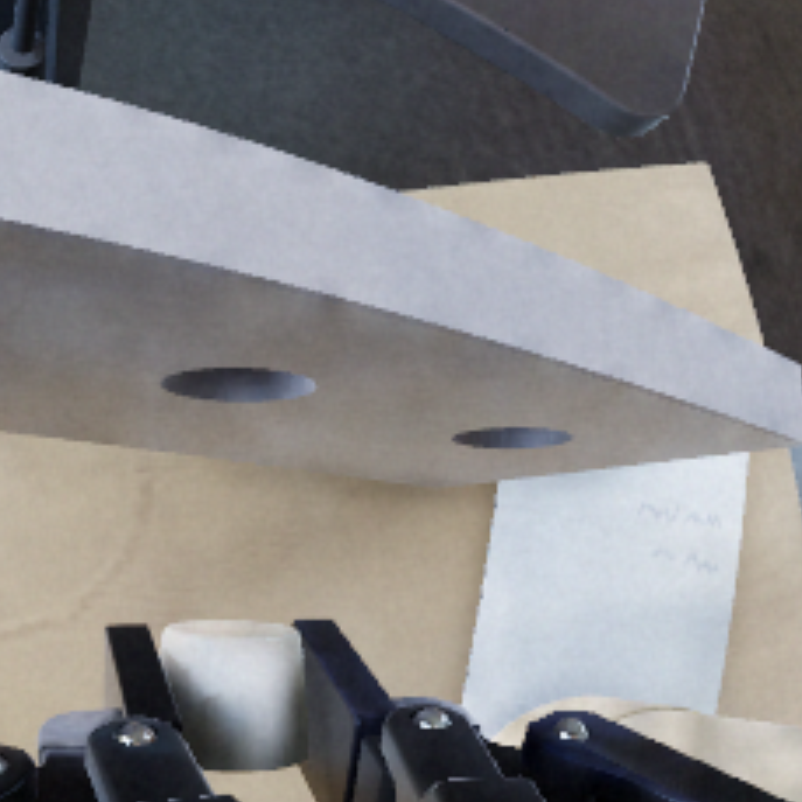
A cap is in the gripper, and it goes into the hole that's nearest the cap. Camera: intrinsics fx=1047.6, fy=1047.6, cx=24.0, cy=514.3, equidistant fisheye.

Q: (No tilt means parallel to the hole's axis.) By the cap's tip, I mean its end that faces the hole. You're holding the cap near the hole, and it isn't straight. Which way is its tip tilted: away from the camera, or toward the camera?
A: toward
